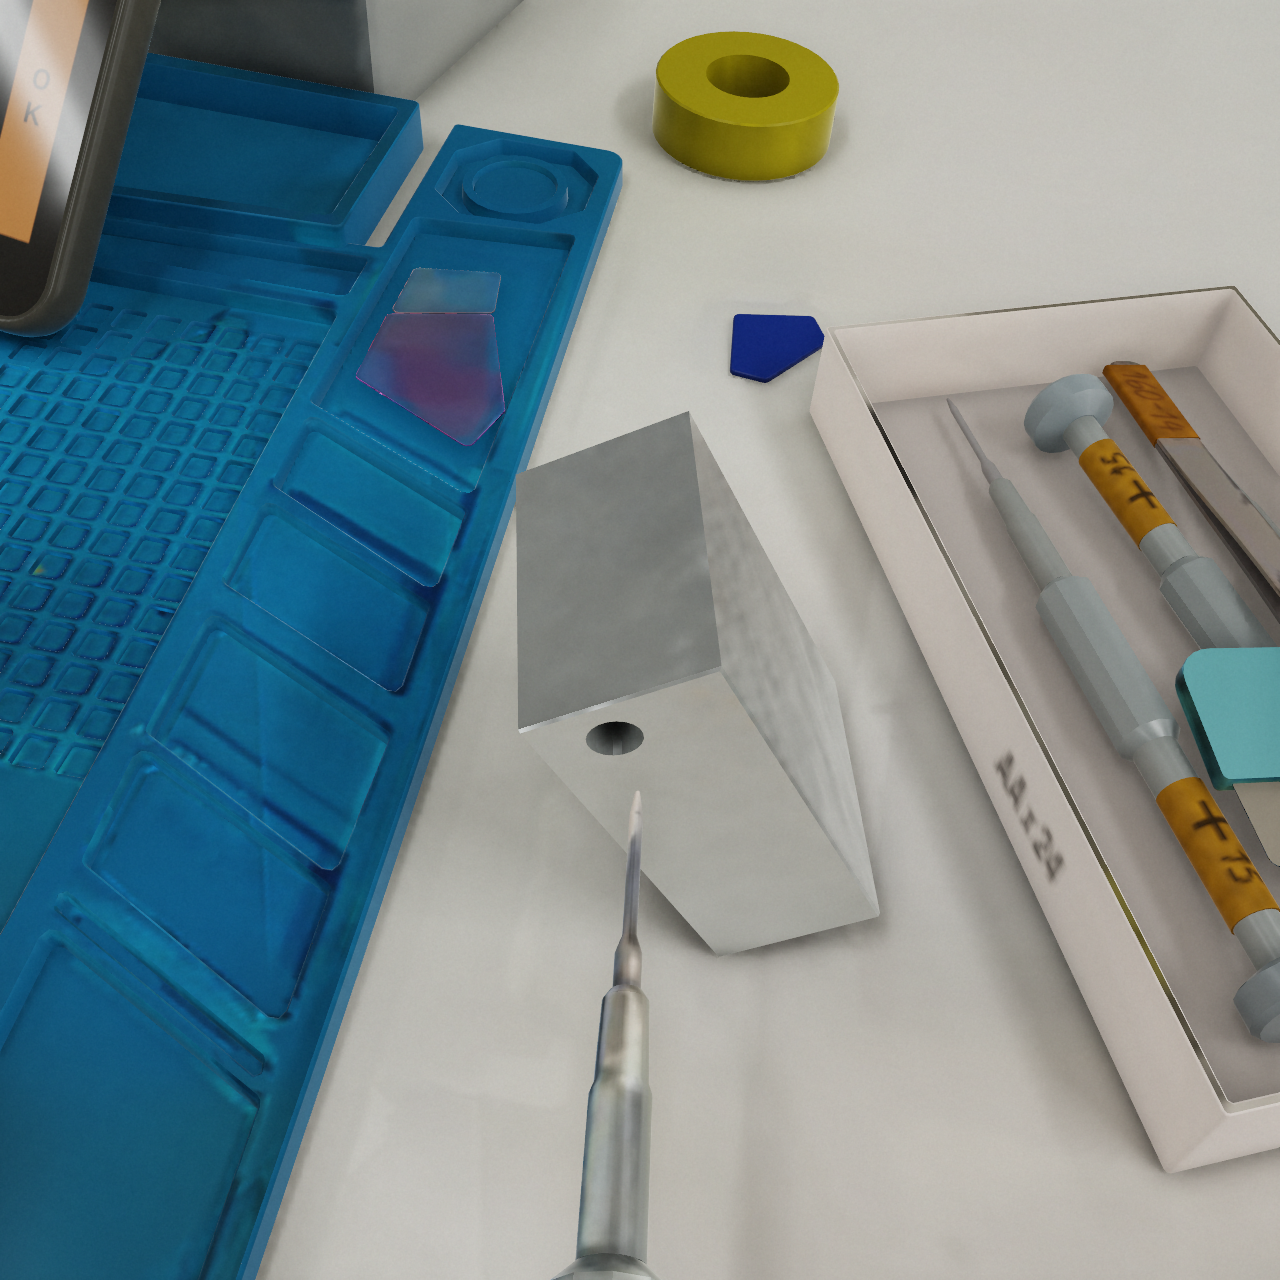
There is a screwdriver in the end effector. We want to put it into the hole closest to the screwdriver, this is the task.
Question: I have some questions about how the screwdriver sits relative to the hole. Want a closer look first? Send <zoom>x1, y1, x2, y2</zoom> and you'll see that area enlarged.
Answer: <zoom>430, 510, 830, 910</zoom>
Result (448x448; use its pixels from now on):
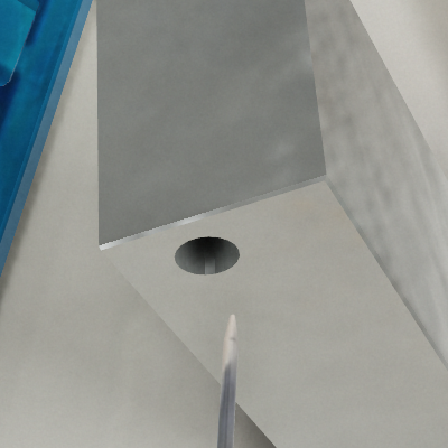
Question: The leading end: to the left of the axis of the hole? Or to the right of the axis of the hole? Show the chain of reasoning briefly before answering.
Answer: Leading end at (232, 316), hole at (207, 256)
Gap along the axis ≈ 10.4 mm
Pushed straight in, it lands at (226, 235)
Its miss has a component of 20.9 px to the right
Scale that way ≈ 9.17 px/mm
Offset = 20.9 / 9.17 = 2.3 mm
=> right
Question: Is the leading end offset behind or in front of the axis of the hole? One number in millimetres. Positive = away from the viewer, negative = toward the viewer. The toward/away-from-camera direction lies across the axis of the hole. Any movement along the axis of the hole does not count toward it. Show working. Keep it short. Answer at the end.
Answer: Leading end at (232, 316), hole at (207, 256)
Gap along the axis ≈ 10.4 mm
Pushed straight in, it lands at (226, 235)
Its miss has a component of 19.6 px toward the viewer
Scale that way ≈ 5.37 px/mm
Offset = 19.6 / 5.37 = 3.6 mm
=> -3.6
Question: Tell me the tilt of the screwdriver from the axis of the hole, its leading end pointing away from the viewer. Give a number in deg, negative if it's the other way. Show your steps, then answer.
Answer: If it were straight, the screwdriver would be seen about 57° from end-on
It's seen about 55° from end-on
Its rear end leans 57 - 55 = 2° toward the viewer, so its leading end points away from the viewer
=> 2
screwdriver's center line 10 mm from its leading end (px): (227, 398)
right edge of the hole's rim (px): (239, 253)
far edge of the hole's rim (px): (208, 274)
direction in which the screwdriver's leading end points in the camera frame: [0.05, -0.75, 0.66]
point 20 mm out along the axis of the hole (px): (217, 416)
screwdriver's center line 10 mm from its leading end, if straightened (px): (238, 400)
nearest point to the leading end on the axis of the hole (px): (212, 336)
